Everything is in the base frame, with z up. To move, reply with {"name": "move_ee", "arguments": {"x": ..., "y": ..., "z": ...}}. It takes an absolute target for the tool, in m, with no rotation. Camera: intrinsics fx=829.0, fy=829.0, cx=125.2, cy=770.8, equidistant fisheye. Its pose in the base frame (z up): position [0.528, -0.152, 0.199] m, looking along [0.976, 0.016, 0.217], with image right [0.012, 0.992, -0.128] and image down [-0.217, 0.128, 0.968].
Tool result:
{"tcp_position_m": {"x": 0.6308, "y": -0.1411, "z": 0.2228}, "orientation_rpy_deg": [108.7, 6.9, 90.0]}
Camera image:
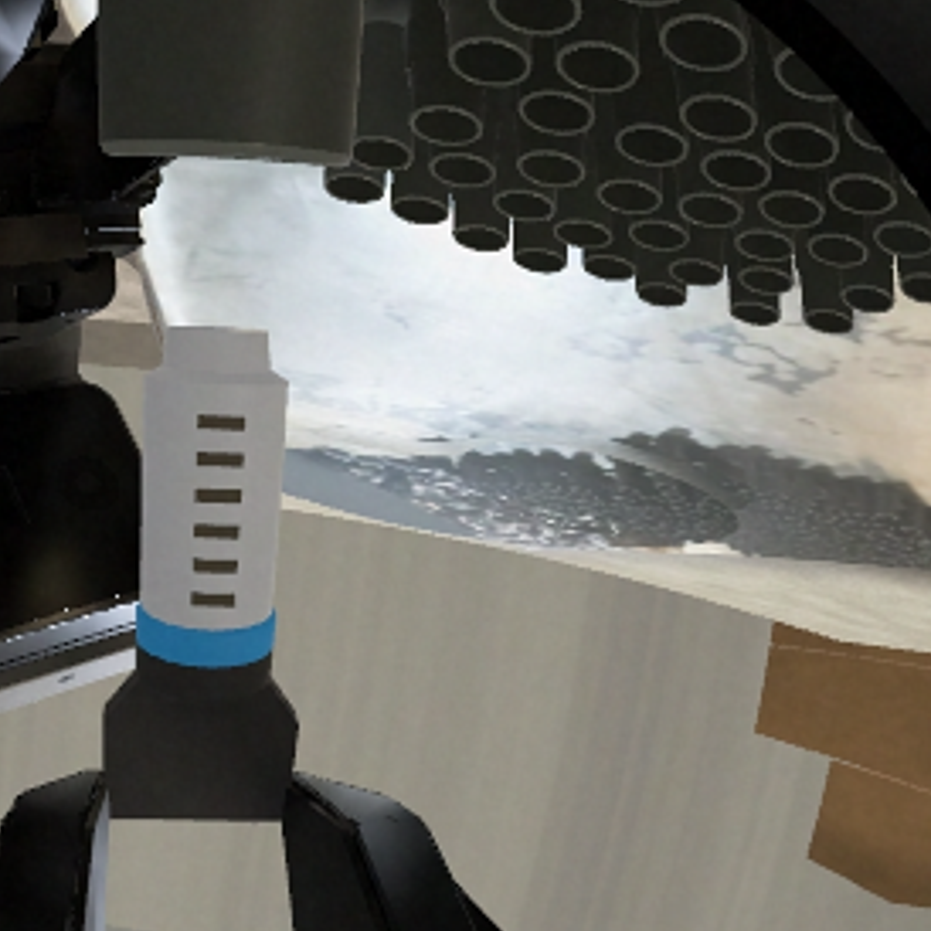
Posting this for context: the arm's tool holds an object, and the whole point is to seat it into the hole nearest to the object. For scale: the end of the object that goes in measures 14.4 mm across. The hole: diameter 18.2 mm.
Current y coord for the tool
-0.1411

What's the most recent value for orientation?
[108.7, 6.9, 90.0]
